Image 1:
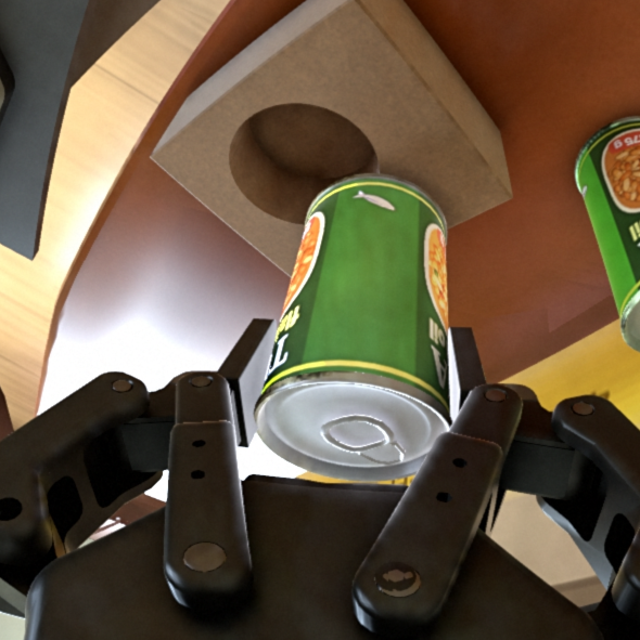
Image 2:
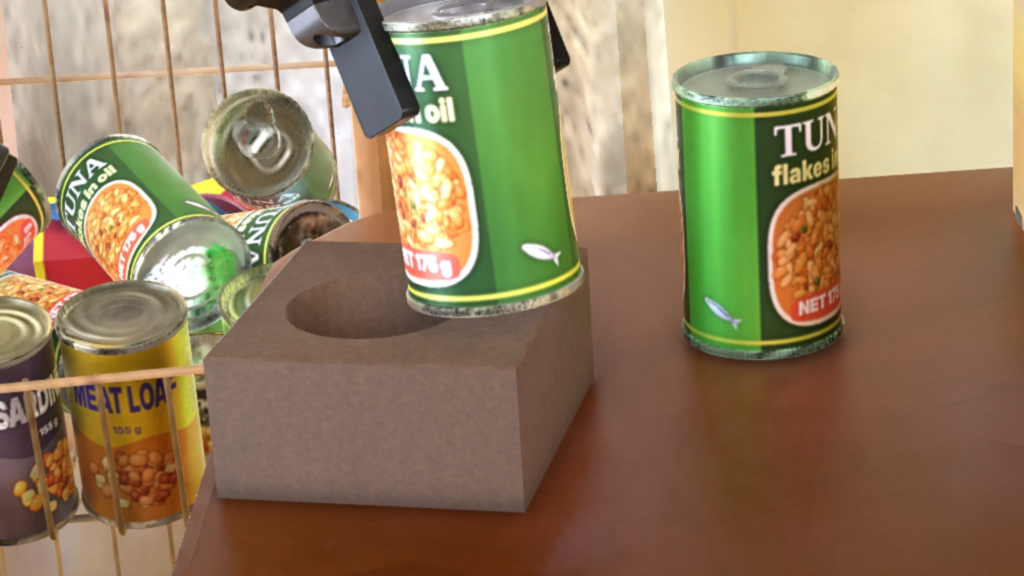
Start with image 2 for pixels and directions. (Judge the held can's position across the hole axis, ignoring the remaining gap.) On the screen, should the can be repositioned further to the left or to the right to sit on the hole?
It should be repositioned further to the left.
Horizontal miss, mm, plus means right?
36 mm
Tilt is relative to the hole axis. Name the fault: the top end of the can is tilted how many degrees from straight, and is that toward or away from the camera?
4.3 degrees away from the camera
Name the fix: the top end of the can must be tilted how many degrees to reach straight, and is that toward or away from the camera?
4.3 degrees toward the camera
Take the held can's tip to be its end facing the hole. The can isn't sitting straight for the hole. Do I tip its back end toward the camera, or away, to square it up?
Toward
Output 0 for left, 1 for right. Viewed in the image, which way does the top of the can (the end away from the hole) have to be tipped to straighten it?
1
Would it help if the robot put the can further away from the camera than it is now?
Yes
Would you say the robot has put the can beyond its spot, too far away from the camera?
No
